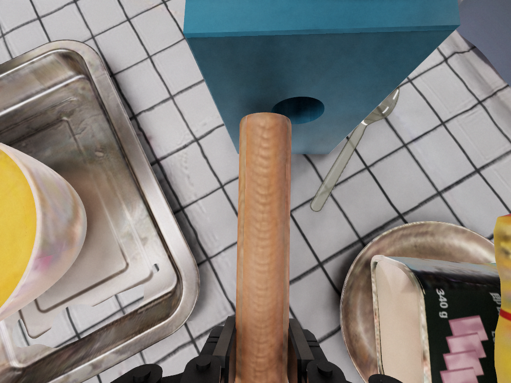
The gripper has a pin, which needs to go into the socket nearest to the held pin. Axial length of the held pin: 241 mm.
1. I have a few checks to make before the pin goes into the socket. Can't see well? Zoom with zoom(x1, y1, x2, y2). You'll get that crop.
zoom(110, 70, 390, 350)
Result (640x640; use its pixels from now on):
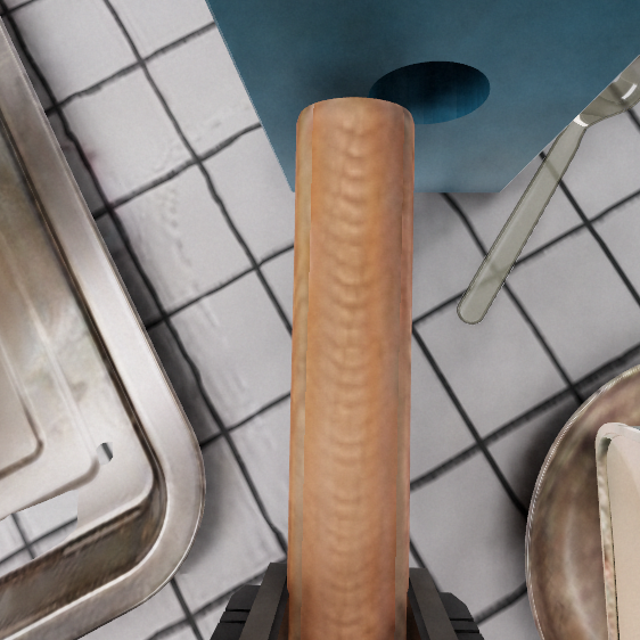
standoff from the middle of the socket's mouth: 5.7 mm
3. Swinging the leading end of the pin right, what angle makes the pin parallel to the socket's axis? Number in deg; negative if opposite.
-1
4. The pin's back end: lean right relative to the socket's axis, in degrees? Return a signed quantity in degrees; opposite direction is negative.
-1
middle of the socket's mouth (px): [427, 97]
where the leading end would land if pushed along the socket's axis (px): [355, 92]
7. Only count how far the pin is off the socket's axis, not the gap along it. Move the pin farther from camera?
Yes
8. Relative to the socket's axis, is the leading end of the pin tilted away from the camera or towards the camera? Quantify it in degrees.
8° towards
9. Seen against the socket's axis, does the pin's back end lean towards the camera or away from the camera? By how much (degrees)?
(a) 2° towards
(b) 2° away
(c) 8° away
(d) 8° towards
c
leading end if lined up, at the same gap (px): [427, 121]
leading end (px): [355, 116]
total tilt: 8°
